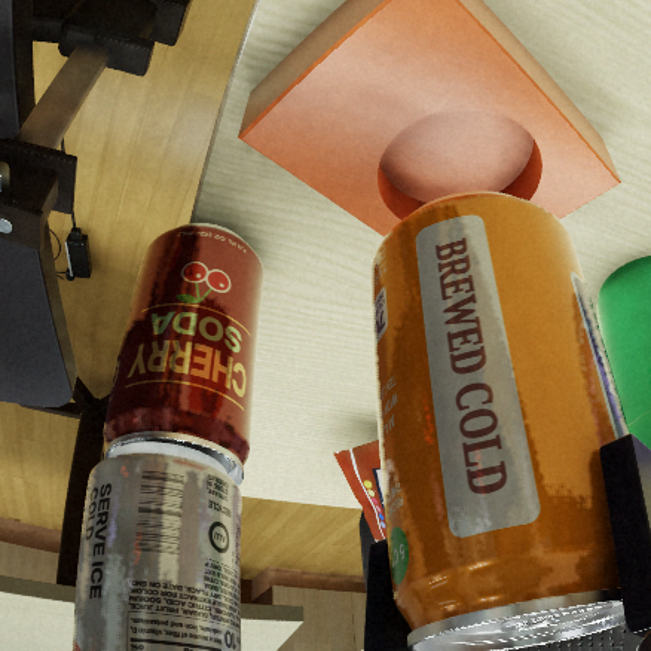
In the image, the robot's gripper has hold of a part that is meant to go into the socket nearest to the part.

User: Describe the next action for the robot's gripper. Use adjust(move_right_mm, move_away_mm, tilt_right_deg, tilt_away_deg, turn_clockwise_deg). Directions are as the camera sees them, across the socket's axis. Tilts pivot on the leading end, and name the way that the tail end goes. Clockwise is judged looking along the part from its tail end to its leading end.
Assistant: adjust(0.9, 13.6, -1, -1, 0)
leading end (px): [469, 249]
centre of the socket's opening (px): [460, 176]
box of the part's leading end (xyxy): [387, 188, 550, 300]
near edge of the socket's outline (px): [450, 109]
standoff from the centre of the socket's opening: 4.88 cm
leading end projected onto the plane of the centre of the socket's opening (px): [453, 147]
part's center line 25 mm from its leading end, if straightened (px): [480, 318]
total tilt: 1.6°
